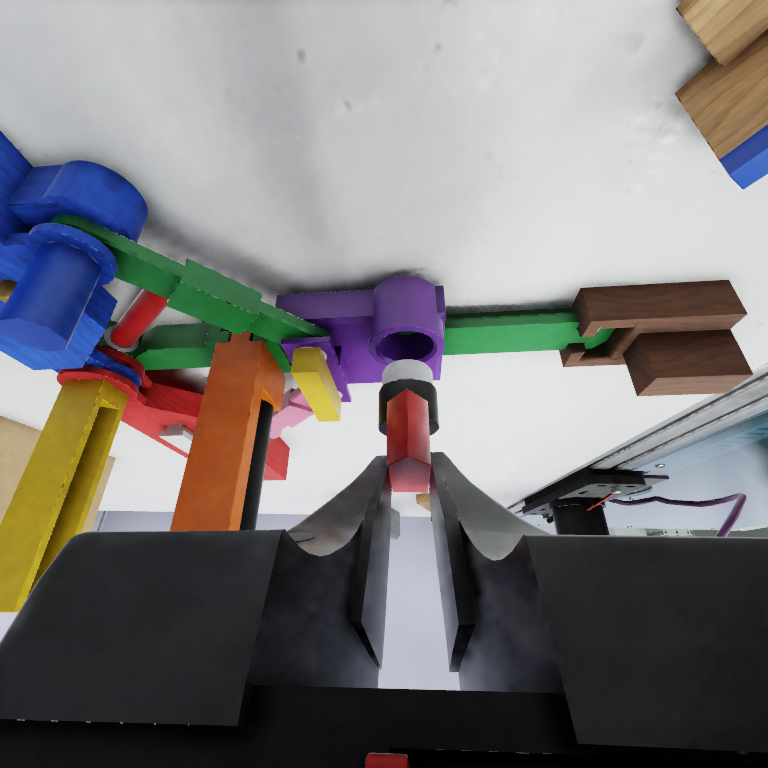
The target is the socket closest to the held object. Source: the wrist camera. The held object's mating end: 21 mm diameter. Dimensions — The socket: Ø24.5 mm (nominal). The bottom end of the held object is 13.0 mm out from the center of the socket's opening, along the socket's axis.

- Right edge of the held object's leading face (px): (431, 369)
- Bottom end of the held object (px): (407, 370)
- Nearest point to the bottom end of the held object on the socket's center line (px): (407, 374)
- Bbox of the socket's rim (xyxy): [376, 332, 436, 364]
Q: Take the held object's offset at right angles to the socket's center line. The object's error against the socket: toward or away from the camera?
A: Toward
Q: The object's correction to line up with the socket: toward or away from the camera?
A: Away
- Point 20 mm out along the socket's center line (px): (407, 389)
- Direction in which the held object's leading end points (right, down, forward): [0.01, -0.88, 0.47]
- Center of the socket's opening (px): (406, 349)
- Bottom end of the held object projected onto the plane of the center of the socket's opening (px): (406, 345)
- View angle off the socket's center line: 57 deg
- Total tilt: 0 deg
